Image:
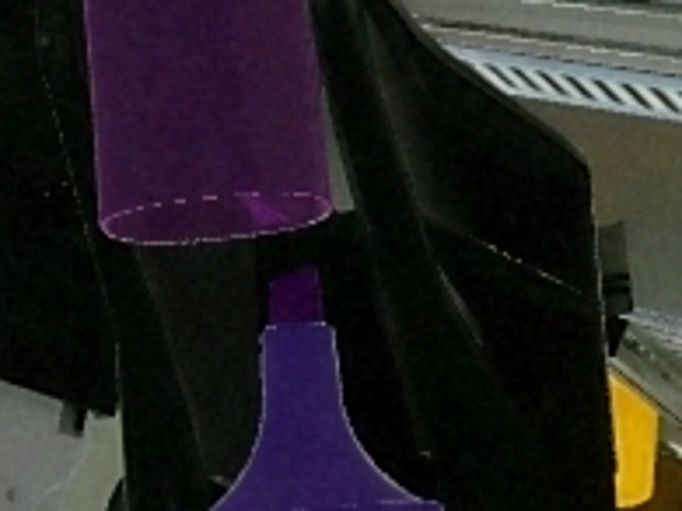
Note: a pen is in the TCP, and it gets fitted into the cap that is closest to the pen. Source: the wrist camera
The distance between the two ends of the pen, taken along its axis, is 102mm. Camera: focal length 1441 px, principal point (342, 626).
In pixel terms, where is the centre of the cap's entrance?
(216, 219)
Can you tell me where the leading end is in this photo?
(293, 266)
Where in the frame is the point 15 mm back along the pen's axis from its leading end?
(304, 410)
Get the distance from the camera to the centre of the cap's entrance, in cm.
17.4 cm
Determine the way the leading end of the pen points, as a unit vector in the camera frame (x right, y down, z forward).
[-0.07, -1.00, 0.01]
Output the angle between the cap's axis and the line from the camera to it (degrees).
72.6
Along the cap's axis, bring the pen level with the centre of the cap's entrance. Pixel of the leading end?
(284, 162)
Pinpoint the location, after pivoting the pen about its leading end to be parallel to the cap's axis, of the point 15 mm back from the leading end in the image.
(306, 410)
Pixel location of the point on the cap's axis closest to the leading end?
(224, 313)
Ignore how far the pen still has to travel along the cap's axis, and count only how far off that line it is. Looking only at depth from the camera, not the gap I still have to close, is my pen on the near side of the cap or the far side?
It's on the near side.
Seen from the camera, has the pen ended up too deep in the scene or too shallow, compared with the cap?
Too shallow
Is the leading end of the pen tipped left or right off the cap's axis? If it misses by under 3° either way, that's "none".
none
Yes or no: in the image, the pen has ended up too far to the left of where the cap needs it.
No
